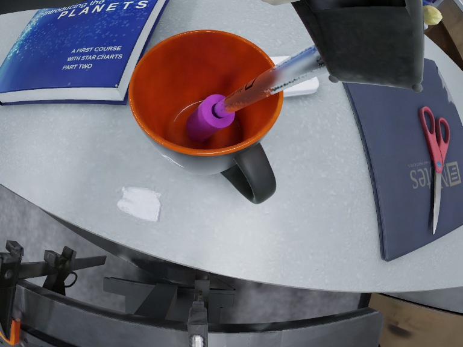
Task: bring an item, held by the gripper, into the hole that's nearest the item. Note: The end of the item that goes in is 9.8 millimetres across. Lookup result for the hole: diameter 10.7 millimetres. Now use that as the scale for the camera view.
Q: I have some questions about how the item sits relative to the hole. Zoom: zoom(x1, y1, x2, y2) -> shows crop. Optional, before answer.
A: zoom(180, 60, 280, 160)
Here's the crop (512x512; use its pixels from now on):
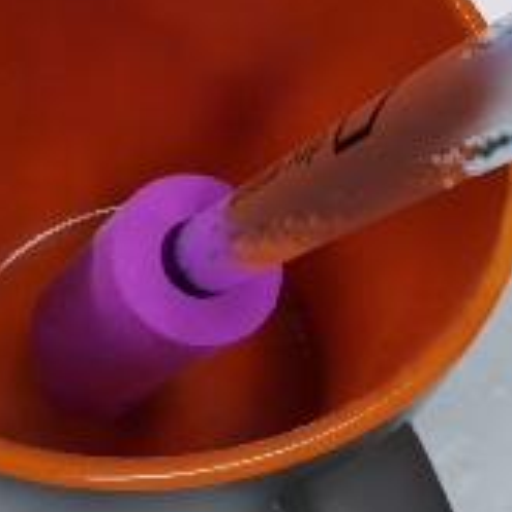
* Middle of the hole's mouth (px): (200, 258)
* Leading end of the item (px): (210, 254)
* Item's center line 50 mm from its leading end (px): (400, 147)
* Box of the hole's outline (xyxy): [160, 219, 238, 298]
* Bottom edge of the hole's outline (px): (199, 298)
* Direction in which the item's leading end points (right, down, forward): [-0.37, -0.07, 0.93]
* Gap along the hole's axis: 2 mm
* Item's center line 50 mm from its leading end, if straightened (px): (429, 101)
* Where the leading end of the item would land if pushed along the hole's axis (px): (204, 259)
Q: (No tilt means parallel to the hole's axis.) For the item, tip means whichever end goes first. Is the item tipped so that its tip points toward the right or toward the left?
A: Its tip points toward the right.
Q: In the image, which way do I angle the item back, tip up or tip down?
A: Tip down
